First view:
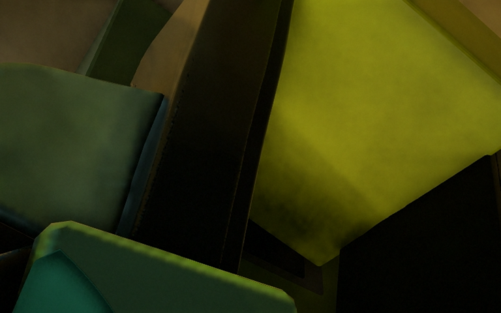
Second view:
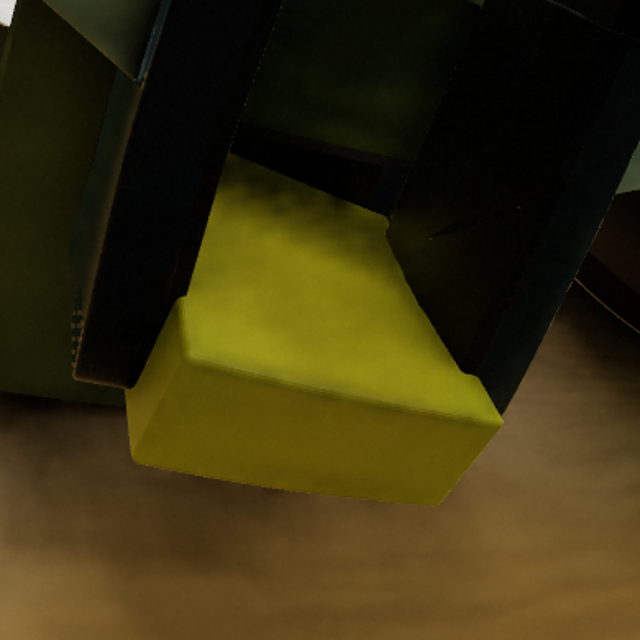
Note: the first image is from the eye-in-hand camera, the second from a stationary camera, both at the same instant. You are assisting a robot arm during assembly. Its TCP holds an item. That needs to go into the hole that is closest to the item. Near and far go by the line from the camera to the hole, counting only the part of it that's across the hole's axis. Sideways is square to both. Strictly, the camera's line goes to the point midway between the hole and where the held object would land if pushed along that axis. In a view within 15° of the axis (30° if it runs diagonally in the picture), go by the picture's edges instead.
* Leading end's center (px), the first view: [242, 180]
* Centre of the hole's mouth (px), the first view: [218, 201]
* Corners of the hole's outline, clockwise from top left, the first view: [131, 120], [302, 213], [304, 280], [110, 185]
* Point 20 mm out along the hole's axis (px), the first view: [312, 104]
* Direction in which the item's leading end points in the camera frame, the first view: [-0.59, 0.55, 0.59]
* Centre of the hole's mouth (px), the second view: [249, 187]
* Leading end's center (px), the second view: [256, 213]
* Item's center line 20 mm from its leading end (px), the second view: [295, 340]
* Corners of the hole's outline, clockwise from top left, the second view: [137, 110], [386, 166], [346, 250], [108, 207]
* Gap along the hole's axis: 5.4 mm
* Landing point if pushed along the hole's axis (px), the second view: [248, 183]
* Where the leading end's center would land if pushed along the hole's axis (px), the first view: [219, 203]
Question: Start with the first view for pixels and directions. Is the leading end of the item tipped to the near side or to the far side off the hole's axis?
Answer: Far side
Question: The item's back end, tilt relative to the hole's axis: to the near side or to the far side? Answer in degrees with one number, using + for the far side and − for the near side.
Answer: -3.1
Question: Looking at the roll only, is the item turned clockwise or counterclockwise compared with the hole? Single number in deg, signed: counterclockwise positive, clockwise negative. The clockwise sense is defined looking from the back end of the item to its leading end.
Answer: -10.4
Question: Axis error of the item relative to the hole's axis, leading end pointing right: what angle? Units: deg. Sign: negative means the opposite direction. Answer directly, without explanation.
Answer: -2.6
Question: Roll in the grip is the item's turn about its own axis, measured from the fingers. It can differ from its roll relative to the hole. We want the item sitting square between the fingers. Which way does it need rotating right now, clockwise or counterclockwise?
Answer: It needs rotating counterclockwise, by 8.9°.
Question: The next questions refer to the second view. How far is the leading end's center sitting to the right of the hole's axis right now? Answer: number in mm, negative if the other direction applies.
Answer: 0.0
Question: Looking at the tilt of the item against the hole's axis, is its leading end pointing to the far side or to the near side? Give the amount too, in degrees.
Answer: 3.9° to the far side
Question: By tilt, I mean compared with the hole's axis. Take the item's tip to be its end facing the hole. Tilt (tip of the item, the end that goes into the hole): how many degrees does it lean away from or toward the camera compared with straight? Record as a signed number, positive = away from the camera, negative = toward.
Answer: 3.9°
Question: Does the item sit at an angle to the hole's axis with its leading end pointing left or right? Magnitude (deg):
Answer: 1.1° left
